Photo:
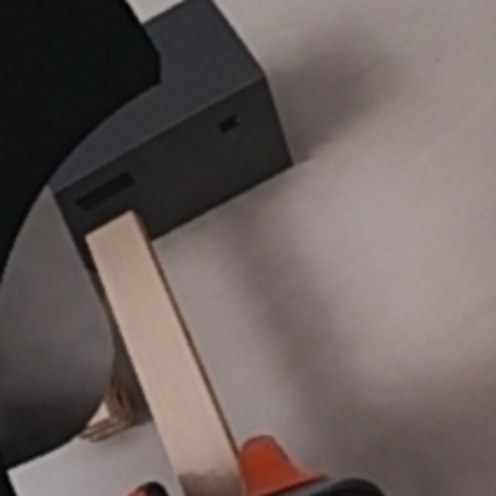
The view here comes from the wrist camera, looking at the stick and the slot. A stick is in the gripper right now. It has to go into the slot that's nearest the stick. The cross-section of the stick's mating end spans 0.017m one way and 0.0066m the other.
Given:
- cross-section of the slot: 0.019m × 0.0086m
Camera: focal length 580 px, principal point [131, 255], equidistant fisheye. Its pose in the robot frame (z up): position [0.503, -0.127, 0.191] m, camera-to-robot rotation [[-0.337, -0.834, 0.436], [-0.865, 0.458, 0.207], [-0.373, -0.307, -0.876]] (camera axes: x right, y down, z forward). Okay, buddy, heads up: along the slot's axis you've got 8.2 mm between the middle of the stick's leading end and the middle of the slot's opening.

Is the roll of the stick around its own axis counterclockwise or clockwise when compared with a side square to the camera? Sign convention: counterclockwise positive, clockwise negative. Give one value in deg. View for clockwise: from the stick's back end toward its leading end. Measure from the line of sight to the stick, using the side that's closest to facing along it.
16
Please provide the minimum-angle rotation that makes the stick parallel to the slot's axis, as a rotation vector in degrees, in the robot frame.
[0, 1, 0]
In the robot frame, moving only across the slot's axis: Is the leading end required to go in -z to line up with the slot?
no
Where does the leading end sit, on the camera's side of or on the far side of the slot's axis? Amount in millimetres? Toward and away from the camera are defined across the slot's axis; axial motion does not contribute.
far side, 6 mm
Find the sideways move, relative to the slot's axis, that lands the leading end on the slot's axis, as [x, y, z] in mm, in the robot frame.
[0.0, -3.4, 5.8]
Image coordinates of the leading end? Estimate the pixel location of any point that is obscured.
[112, 225]
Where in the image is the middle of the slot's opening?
[105, 192]
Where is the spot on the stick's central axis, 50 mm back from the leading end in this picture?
[171, 374]
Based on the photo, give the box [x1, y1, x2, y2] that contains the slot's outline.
[73, 171, 137, 212]
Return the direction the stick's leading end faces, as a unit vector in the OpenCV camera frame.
[-0.34, -0.84, 0.43]
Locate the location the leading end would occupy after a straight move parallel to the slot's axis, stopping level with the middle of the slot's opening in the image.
[103, 204]
